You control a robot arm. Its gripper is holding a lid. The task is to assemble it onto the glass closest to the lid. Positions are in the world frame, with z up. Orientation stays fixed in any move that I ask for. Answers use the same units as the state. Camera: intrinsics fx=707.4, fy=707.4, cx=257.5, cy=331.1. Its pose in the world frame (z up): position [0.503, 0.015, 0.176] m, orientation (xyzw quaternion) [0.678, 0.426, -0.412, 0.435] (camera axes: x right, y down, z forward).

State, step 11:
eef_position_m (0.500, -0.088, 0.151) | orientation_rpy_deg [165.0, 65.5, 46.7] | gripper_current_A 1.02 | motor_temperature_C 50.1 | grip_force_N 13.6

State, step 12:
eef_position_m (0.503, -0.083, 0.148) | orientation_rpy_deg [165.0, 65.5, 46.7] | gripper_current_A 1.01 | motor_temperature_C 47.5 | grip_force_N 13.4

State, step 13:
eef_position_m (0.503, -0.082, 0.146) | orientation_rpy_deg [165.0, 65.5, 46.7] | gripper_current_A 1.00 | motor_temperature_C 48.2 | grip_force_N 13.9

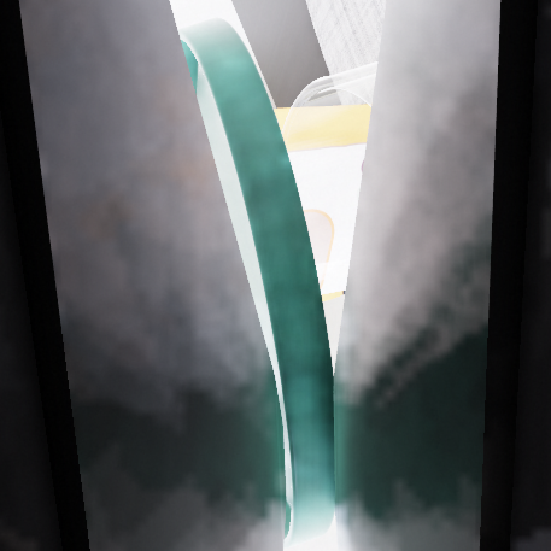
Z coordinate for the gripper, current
0.146
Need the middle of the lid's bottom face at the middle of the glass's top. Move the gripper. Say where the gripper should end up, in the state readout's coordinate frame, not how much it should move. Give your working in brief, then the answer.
Now at (0.503, -0.082, 0.146)
Move by (0.001, -0.001, -0.018)
x: 0.503 + 0.001 = 0.504
y: -0.082 - 0.001 = -0.083
z: 0.146 - 0.018 = 0.128
So: (0.504, -0.083, 0.128)
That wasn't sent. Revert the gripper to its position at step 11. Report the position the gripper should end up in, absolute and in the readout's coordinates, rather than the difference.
(0.500, -0.088, 0.151)
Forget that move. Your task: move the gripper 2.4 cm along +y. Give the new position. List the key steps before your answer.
Now at (0.503, -0.082, 0.146)
Move by (0.000, 0.024, 0.000)
x: 0.503 + 0.000 = 0.503
y: -0.082 + 0.024 = -0.058
z: 0.146 + 0.000 = 0.146
So: (0.503, -0.058, 0.146)
